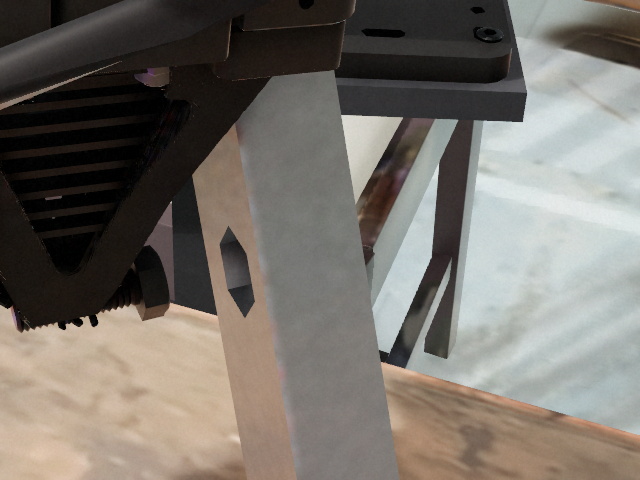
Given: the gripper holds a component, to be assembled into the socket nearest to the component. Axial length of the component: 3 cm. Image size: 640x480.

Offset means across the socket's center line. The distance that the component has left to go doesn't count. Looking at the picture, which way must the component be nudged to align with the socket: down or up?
Down
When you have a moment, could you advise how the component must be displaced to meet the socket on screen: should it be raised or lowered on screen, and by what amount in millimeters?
Lowered, 2.1 mm
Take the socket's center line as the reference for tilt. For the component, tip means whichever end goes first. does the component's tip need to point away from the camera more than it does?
yes
